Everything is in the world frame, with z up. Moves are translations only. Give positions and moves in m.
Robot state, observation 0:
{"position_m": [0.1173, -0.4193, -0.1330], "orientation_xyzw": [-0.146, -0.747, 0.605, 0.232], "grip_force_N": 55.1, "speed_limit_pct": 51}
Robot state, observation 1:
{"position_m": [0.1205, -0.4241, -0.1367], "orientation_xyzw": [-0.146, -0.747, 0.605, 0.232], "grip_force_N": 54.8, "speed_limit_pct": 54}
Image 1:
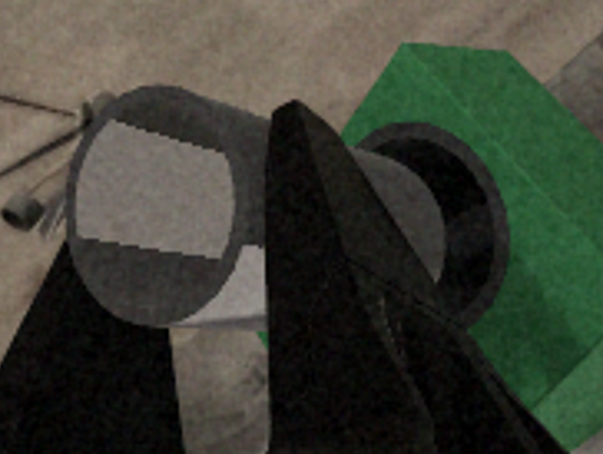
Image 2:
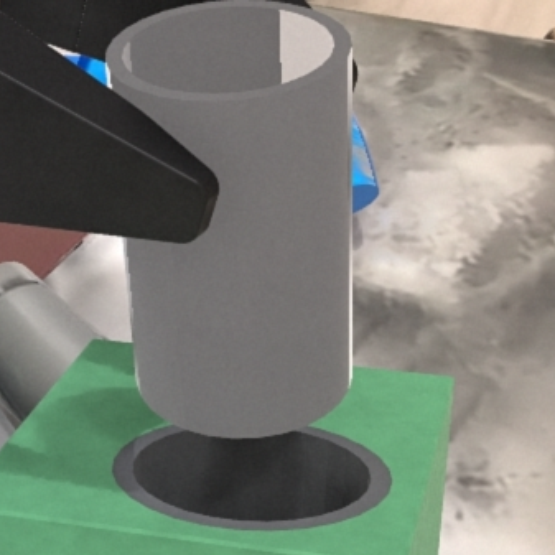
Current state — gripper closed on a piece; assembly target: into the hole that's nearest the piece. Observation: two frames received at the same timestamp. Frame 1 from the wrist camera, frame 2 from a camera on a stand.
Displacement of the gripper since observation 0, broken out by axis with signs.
[0.0032, -0.0048, -0.0037]
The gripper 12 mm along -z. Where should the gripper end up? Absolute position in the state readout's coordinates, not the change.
[0.1205, -0.4241, -0.1487]
